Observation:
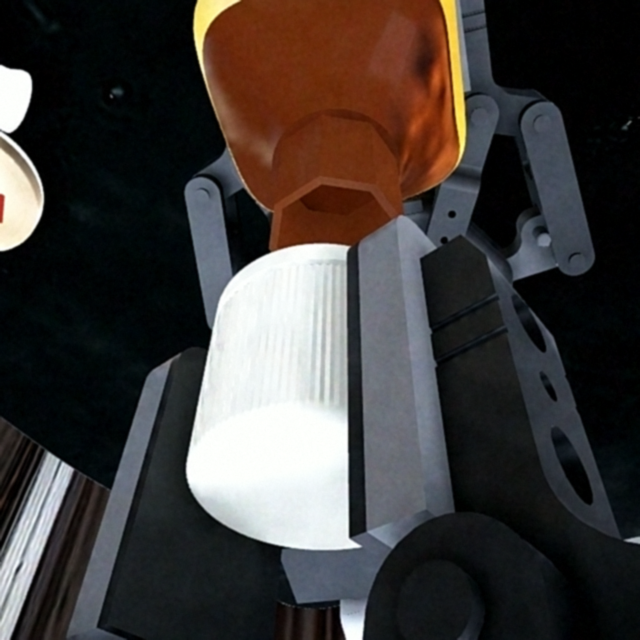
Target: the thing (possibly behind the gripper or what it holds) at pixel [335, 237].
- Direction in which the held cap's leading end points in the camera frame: [0.03, -0.70, 0.71]
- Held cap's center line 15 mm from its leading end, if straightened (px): (321, 413)
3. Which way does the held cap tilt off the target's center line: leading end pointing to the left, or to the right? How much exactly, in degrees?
0.3° right
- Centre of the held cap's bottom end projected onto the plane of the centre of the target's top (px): (326, 222)
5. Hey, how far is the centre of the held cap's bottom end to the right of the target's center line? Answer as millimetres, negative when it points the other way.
-1.5
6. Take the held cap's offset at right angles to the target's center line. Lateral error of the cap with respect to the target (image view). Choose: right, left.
Left
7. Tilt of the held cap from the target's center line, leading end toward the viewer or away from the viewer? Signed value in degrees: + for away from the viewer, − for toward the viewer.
-1.8
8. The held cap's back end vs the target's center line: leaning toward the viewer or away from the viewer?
Away
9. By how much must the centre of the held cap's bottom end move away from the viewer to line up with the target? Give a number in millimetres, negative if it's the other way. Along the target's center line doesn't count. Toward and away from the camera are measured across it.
2.8
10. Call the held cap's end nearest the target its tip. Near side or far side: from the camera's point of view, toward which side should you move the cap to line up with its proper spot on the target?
Far side
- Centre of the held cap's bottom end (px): (323, 327)
